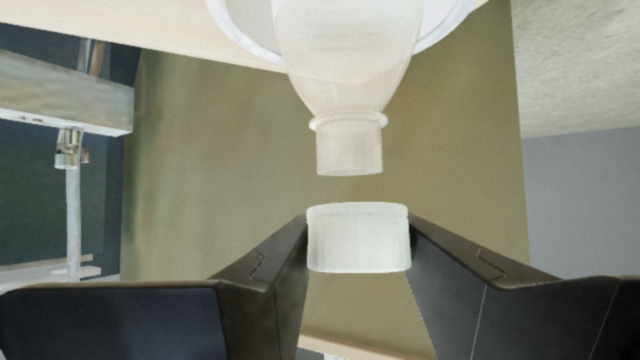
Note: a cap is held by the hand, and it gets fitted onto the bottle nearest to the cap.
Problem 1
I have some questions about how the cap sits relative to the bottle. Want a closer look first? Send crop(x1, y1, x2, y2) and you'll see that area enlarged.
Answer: crop(260, 110, 440, 290)
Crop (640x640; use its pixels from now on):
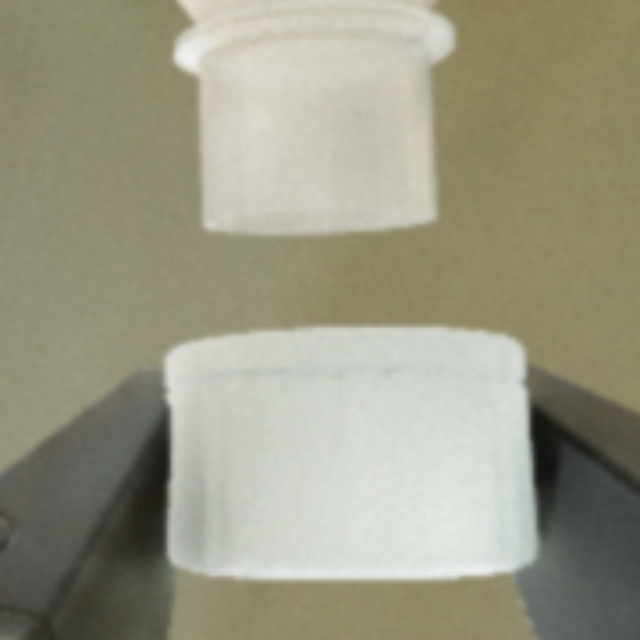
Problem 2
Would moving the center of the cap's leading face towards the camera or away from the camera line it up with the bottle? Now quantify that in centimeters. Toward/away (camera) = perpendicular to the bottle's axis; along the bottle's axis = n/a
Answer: Hard to tell from this view: probably between 0.60 cm away and 2.20 cm away. A closer look or another angle would help.
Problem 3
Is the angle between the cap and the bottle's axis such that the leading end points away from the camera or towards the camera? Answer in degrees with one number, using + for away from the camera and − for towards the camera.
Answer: 8
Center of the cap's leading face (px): [341, 351]
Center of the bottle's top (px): [319, 223]
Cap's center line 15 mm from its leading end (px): [347, 518]
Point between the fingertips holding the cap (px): [313, 414]
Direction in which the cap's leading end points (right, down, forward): [-0.01, -0.98, 0.21]
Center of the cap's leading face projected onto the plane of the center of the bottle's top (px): [336, 206]
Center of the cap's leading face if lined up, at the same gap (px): [322, 349]
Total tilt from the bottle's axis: 8 degrees
